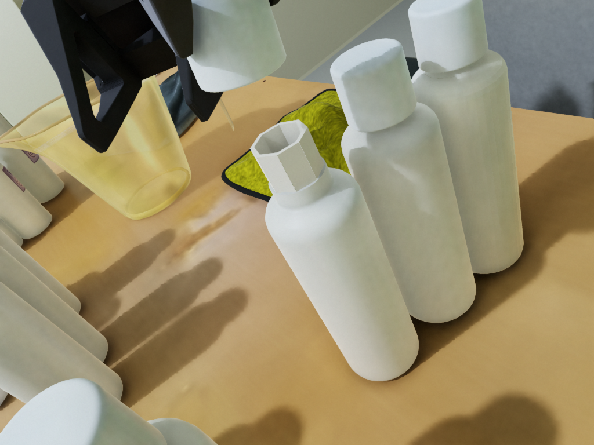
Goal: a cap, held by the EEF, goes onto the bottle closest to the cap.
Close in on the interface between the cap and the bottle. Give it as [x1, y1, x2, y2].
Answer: [120, 0, 400, 280]
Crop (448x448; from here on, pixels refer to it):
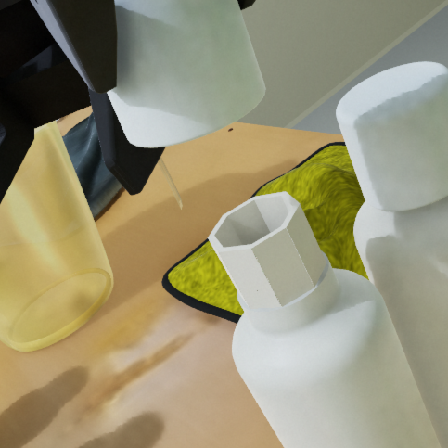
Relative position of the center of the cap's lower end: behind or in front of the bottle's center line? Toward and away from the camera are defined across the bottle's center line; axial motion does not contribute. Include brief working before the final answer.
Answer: Leading end at [196, 113], bottle at [253, 220]
Gap along the axis ≈ 25.8 mm
Pushed straight on, it lands at [256, 234]
Its miss has a component of 14.1 px toward the viewer
Scale that way ≈ 2.41 px/mm
Offset = 14.1 / 2.41 = 5.9 mm
Final answer: in front
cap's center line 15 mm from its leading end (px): [162, 23]
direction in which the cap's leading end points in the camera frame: [0.29, 0.75, 0.60]
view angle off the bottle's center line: 63 degrees
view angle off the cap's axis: 73 degrees
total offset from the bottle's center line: 5.9 mm
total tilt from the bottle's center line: 6 degrees
